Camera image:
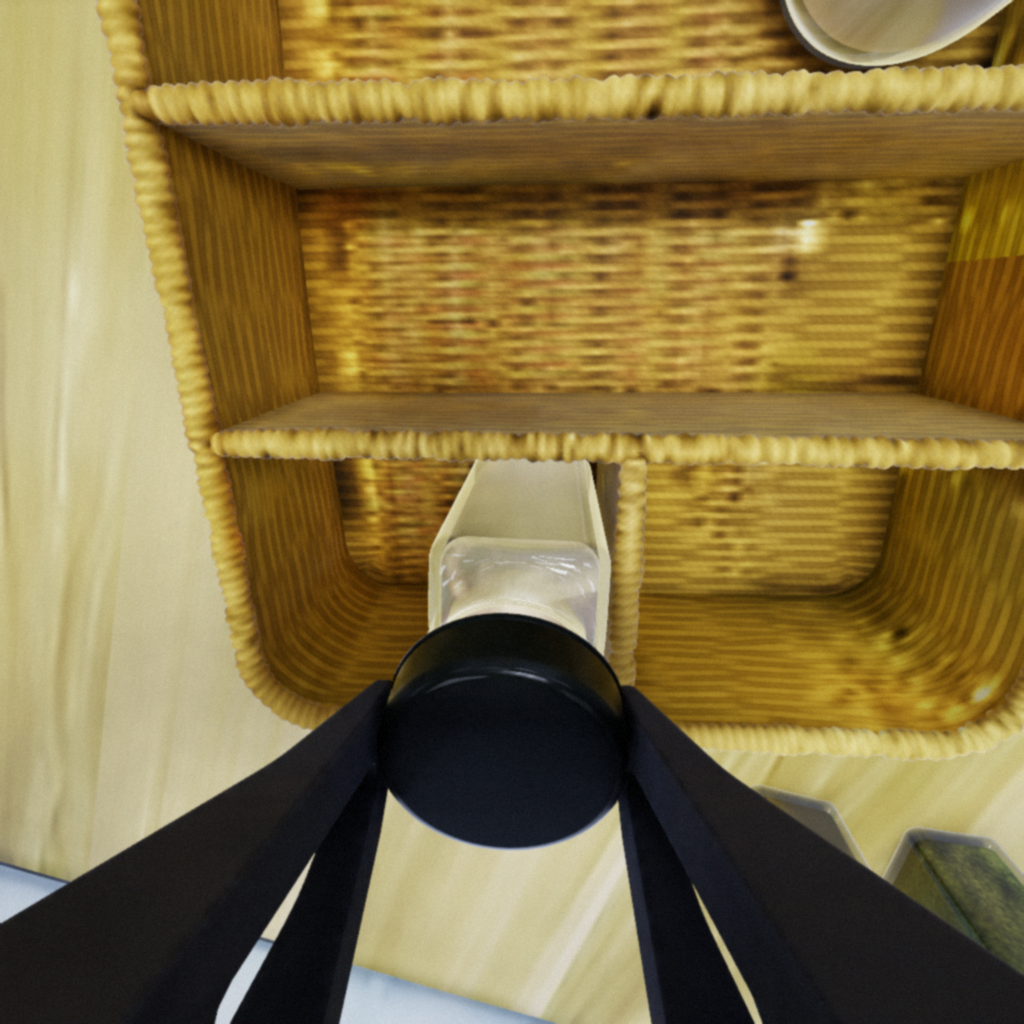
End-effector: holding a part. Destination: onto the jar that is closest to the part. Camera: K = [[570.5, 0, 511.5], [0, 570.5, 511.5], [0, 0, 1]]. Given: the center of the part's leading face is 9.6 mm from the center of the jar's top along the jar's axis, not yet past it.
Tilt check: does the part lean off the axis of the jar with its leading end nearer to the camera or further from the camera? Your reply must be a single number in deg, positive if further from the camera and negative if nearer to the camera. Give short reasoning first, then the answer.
If it were straight, the part would be seen about 39° from end-on
It's seen about 43° from end-on
Its back end leans 43 - 39 = 4° further from the camera, so its leading end points nearer to the camera
Answer: -4
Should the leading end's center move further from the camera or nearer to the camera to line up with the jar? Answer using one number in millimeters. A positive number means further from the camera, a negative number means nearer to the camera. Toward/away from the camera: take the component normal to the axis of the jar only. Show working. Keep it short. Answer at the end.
Leading end at (506, 709), jar at (511, 677)
Gap along the axis ≈ 9.6 mm
Pushed straight on, it lands at (510, 678)
Its miss has a component of 1.0 px further from the camera
Scale that way ≈ 4.15 px/mm
Offset = 1.0 / 4.15 = 0.2 mm
Answer: -0.2
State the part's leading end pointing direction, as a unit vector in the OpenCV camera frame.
[0.07, -0.41, 0.91]
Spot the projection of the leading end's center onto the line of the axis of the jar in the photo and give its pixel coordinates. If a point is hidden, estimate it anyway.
(507, 708)
